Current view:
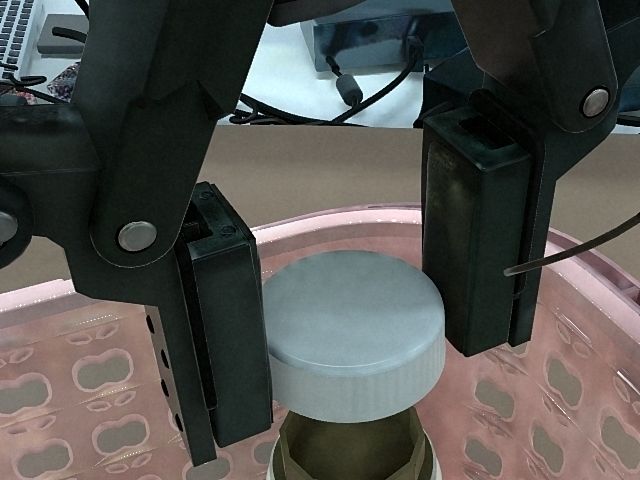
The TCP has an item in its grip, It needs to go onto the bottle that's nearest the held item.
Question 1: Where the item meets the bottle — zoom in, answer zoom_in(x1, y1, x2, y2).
zoom_in(180, 140, 520, 480)
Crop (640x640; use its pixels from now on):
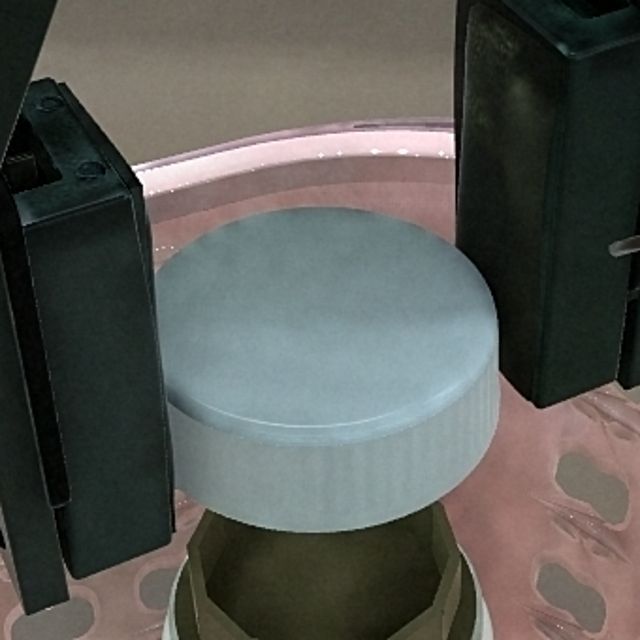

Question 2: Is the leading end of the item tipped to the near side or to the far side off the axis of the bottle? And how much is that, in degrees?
far side, 0.3 degrees

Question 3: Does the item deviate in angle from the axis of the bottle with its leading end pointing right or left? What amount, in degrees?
left, 0.3 degrees

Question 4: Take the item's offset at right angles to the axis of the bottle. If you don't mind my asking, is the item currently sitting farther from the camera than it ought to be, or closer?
closer

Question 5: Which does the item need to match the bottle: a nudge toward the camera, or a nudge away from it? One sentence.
It needs a nudge away from the camera.
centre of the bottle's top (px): (322, 549)
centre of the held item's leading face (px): (317, 399)
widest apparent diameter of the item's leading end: 360 px
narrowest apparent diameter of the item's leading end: 247 px
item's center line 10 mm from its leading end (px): (314, 328)
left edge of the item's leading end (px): (138, 406)
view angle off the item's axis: 47.3 degrees
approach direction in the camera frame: [0.06, 0.82, 0.57]
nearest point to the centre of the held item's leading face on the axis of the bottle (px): (313, 367)
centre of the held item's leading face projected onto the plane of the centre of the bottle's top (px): (326, 582)
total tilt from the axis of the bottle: 0.4 degrees
